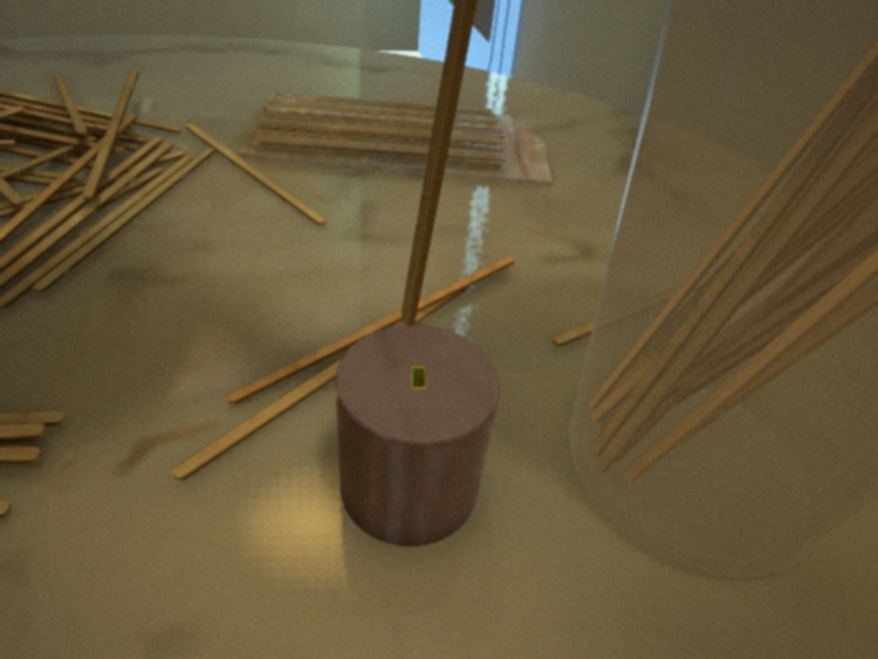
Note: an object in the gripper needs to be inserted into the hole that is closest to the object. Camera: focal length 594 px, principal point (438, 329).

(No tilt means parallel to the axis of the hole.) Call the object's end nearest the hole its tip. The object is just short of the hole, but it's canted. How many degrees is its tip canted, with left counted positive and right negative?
+5°

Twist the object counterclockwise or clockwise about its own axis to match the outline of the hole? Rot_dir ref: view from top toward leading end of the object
clockwise

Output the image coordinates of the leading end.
(407, 323)

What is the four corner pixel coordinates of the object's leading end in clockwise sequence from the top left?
(400, 317), (405, 316), (413, 329), (408, 330)

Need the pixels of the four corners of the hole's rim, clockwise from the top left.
(412, 367), (424, 367), (425, 387), (412, 387)

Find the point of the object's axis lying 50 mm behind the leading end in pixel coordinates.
(446, 106)

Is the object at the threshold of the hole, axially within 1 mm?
no

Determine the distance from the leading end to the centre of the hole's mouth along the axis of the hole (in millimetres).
17.3 mm

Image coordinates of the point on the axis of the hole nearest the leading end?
(423, 324)

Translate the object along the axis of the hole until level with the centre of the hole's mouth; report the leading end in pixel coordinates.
(403, 376)
